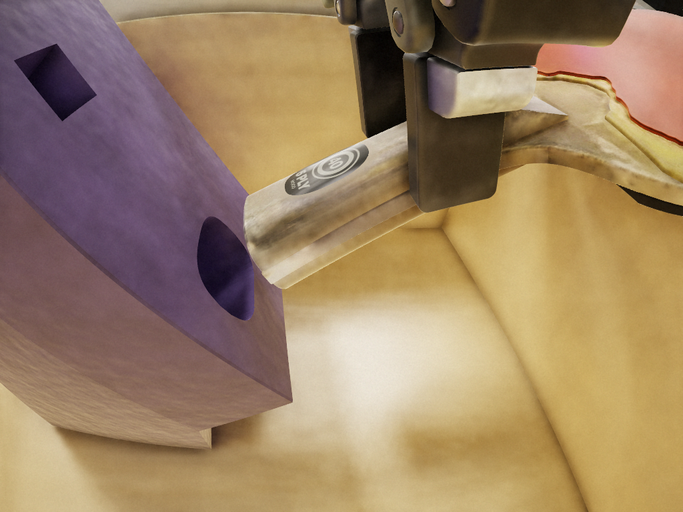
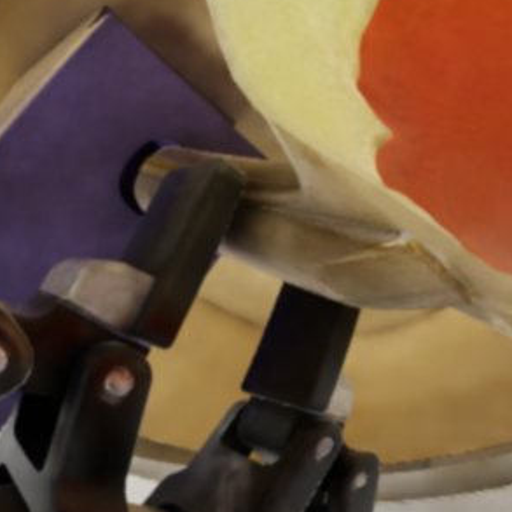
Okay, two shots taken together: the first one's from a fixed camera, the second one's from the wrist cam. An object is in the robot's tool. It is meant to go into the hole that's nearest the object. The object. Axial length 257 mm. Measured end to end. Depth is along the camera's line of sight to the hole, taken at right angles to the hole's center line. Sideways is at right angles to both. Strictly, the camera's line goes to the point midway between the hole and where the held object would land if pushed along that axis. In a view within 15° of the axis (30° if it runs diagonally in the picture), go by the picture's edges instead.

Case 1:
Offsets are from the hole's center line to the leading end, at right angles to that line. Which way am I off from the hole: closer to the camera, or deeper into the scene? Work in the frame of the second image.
Closer to the camera.
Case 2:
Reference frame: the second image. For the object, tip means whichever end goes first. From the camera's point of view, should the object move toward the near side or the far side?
Toward the far side.
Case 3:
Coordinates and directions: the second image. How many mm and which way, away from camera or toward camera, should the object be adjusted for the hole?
2 mm away from the camera.
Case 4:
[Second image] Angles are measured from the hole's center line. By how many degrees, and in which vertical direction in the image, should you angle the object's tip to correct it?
1.7° up
